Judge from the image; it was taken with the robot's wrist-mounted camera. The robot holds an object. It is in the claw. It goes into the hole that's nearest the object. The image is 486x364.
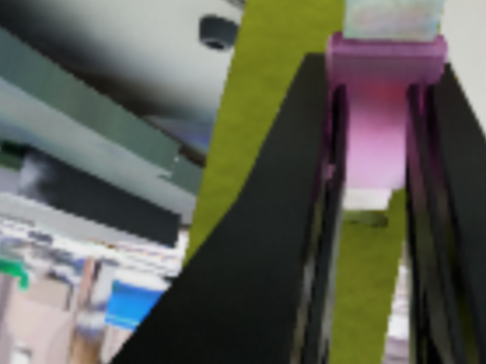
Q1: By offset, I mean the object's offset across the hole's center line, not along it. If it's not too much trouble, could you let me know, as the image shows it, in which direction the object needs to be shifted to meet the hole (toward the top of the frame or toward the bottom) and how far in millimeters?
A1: Toward the bottom of the frame, 2 mm
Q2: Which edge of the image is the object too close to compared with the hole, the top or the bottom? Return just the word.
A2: top
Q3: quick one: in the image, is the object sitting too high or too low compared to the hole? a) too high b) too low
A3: a
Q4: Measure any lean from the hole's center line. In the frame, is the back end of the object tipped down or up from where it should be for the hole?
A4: up
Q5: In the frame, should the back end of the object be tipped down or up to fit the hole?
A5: down
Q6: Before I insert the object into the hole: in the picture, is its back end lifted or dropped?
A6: Lifted
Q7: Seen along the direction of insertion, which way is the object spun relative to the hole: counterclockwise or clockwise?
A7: It's spun counterclockwise.
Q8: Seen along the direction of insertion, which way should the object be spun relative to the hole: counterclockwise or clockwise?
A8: It should be spun clockwise.
